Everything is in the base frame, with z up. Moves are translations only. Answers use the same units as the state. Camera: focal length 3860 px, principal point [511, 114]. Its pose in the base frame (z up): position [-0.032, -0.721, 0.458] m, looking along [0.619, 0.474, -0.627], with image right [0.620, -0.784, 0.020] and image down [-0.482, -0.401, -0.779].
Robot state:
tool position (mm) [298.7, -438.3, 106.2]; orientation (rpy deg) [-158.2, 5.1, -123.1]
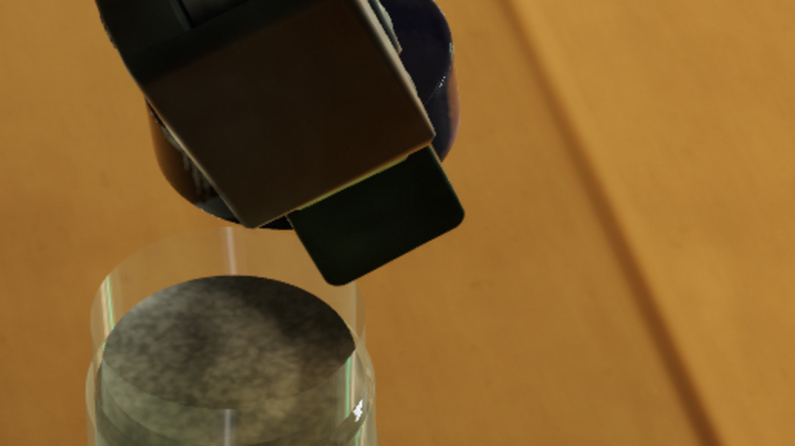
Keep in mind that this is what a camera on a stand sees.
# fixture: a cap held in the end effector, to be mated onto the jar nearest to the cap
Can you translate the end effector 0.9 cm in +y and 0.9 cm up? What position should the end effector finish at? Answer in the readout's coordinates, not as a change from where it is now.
[298.7, -429.3, 115.2]
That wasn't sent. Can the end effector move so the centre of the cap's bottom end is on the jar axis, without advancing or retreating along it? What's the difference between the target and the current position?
[-22.5, -4.2, 0.0]
